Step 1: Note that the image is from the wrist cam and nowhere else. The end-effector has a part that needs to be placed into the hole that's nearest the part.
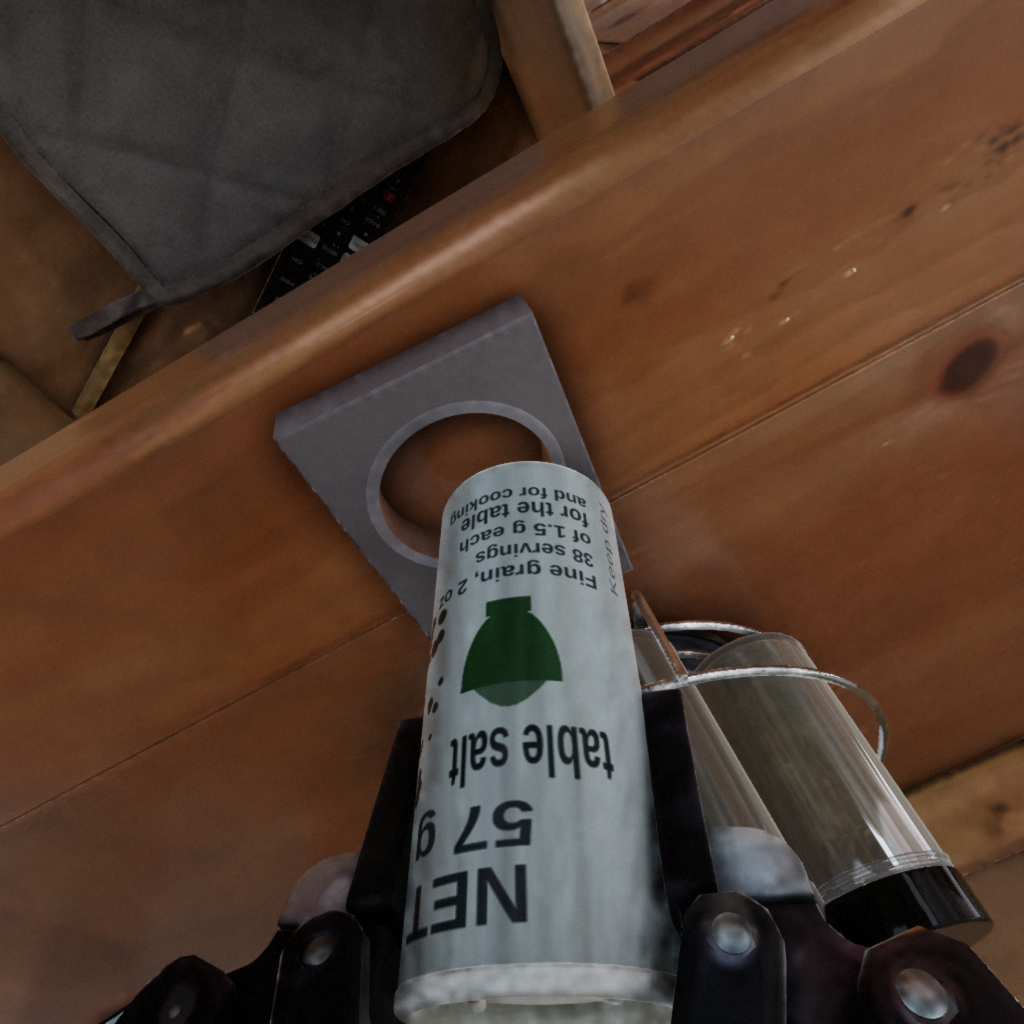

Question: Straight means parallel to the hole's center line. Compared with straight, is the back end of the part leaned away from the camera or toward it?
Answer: Away from the camera

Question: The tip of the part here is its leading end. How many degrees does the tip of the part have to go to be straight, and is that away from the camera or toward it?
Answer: 5°, away from the camera

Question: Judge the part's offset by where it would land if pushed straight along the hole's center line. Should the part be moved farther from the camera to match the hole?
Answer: No

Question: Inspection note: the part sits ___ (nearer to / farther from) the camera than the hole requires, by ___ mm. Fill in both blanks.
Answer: Farther from, 4.6 mm

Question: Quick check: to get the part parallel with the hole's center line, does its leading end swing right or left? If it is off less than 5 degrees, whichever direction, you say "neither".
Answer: left
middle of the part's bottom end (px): [527, 521]
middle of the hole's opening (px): [469, 492]
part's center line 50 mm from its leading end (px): [532, 713]
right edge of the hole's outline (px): [552, 462]
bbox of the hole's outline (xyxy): [379, 412, 554, 560]
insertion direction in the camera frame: [-0.23, -0.58, 0.78]
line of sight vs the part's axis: 46 degrees
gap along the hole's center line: 13.3 mm
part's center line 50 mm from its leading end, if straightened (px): [593, 684]
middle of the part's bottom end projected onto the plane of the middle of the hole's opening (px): [514, 491]
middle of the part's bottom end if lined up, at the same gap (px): [479, 523]
